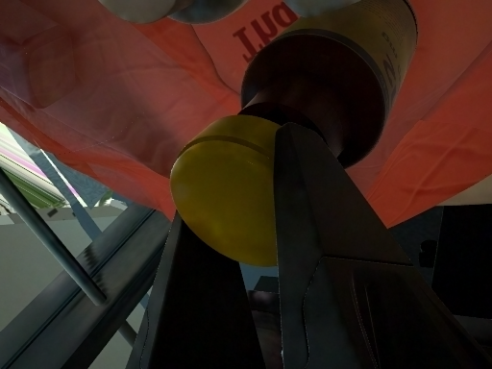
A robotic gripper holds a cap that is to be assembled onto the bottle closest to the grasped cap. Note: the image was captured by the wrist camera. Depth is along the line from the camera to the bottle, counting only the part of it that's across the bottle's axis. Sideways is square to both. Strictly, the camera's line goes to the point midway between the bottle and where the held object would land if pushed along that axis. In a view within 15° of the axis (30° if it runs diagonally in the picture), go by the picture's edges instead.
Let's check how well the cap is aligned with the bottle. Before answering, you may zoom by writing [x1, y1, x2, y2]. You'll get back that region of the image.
[130, 20, 380, 270]
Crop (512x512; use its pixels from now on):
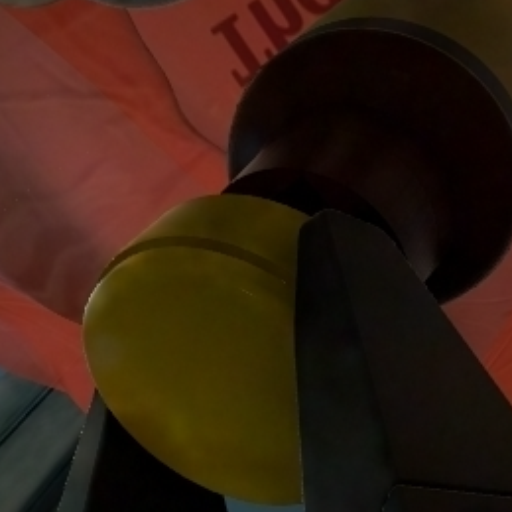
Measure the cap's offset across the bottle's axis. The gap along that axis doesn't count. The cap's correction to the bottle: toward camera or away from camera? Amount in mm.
Toward camera, 3.4 mm.
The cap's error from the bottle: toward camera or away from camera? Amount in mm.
Away from camera, 3.4 mm.
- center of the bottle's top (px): [301, 271]
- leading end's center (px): [262, 326]
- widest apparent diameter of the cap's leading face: 297 px
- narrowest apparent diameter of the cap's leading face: 208 px
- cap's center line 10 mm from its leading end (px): [229, 373]
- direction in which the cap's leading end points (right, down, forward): [0.44, -0.60, 0.67]
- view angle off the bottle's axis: 41°
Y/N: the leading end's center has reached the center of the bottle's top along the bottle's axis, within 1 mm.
no
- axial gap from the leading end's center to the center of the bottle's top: 9.7 mm
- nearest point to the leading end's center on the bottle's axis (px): [272, 311]
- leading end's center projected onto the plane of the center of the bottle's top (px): [291, 287]
